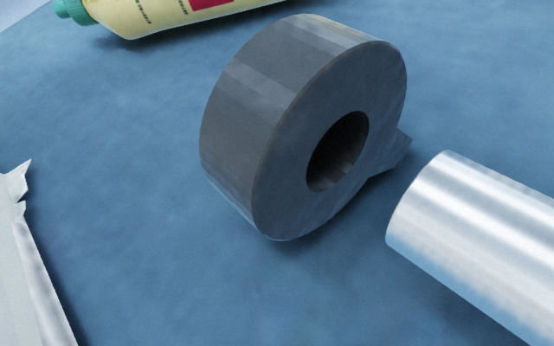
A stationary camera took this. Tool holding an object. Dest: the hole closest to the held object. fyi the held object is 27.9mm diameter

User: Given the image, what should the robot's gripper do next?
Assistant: Swing the object's rear end 2 degrees down in the image, pivoting on its leading end. Shift the object 1 mm down in the image and 11 mm away from the camera. Then slide it straight in.
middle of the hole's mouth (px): (338, 153)
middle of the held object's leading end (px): (418, 199)
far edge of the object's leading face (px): (428, 205)
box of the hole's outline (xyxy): [306, 110, 369, 192]
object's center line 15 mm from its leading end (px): (478, 233)
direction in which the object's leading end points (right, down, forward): [-0.67, -0.48, 0.56]
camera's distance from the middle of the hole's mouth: 11.6 cm
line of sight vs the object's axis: 77 degrees
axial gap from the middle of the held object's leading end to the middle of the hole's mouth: 31 mm
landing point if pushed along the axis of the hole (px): (328, 140)
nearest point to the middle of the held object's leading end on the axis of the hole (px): (423, 208)
